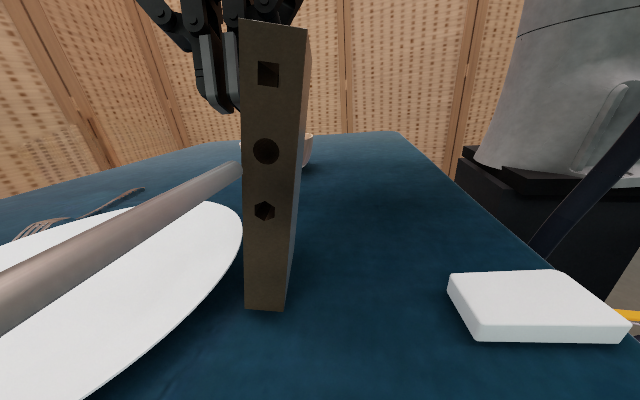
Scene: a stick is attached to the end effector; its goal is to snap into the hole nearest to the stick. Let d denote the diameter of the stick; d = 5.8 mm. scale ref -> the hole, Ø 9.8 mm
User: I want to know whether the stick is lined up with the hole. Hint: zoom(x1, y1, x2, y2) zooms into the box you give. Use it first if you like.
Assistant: zoom(170, 90, 330, 250)
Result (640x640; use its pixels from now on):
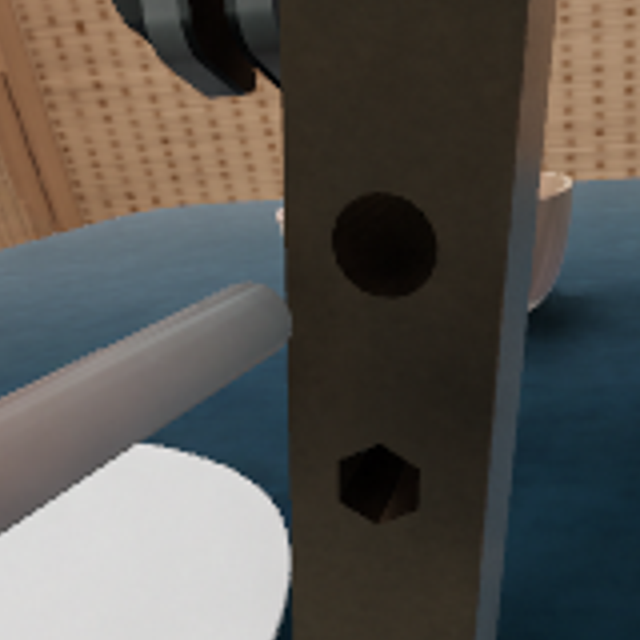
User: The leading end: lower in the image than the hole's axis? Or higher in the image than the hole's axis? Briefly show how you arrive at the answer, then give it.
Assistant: Leading end at (260, 315), hole at (385, 246)
Gap along the axis ≈ 14.1 mm
Pushed straight in, it lands at (313, 274)
Its miss has a component of 27.5 px down in the image
Scale that way ≈ 10.67 px/mm
Offset = 27.5 / 10.67 = 2.6 mm
Final answer: lower
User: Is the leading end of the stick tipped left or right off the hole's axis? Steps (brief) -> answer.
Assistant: Leading end at (260, 315)
20 mm back along its center line: (97, 409)
If it were straight, that would be at (139, 410)
The difference has a component of 43.9 px left
At about 17.11 px/mm, that's 43.9 / 17.11 = 2.6 mm
Its tail end leans asin(2.6 / 20) = 7° that way, so its leading end points right
Final answer: right
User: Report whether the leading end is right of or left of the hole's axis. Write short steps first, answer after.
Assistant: Leading end at (260, 315), hole at (385, 246)
Gap along the axis ≈ 14.1 mm
Pushed straight in, it lands at (313, 274)
Its miss has a component of 74.4 px left
Scale that way ≈ 10.63 px/mm
Offset = 74.4 / 10.63 = 7.0 mm
Final answer: left
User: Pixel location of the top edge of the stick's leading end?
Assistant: (254, 278)
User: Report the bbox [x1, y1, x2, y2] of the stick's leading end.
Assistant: [225, 278, 296, 350]
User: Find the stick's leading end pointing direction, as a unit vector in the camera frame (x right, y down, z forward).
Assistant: [0.12, -0.41, 0.90]
